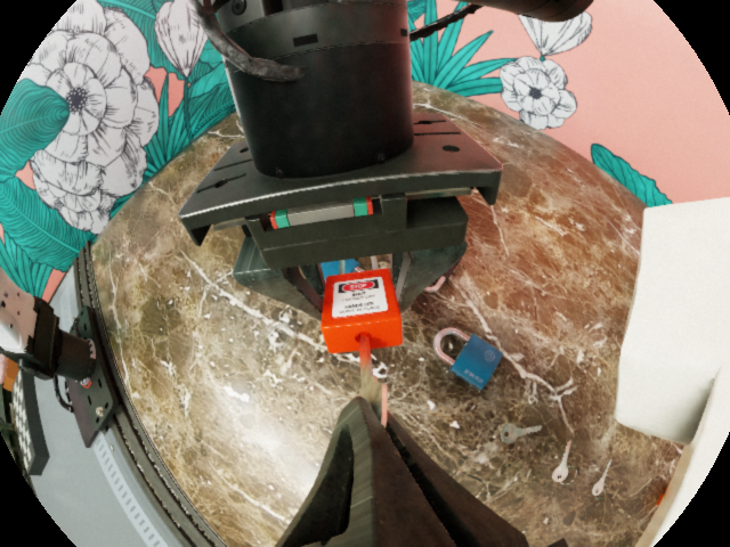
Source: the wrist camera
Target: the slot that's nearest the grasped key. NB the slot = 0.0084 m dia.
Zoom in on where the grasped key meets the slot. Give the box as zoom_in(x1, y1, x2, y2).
zoom_in(310, 290, 430, 410)
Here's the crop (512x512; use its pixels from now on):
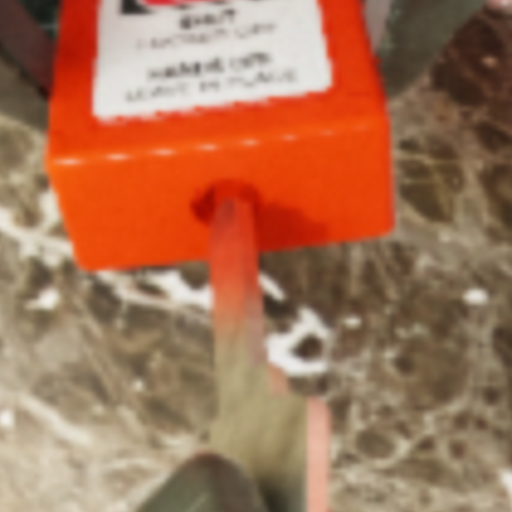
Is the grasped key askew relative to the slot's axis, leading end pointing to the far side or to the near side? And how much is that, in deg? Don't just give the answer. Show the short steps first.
If it were straight, the grasped key would be seen about 46° from end-on
It's seen about 40° from end-on
Its tail end leans 46 - 40 = 6° to the near side, so its leading end points to the far side
Answer: far side, 6°
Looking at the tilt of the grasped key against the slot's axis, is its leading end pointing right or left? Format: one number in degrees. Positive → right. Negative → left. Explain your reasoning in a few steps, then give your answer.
Leading end at (227, 207)
30 mm back along its center line: (245, 404)
If it were straight, that would be at (244, 423)
The difference has a component of 2.8 px right
At about 10.46 px/mm, that's 2.8 / 10.46 = 0.3 mm
Its tail end leans asin(0.3 / 30) = 1° that way, so its leading end points left
Answer: -1
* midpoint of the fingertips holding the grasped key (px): (219, 499)
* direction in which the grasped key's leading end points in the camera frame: [-0.06, -0.45, 0.89]
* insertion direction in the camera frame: [-0.06, -0.54, 0.84]
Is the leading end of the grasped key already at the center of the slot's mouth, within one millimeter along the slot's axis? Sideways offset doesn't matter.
yes
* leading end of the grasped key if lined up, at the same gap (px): (226, 208)
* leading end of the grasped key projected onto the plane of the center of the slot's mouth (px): (227, 203)
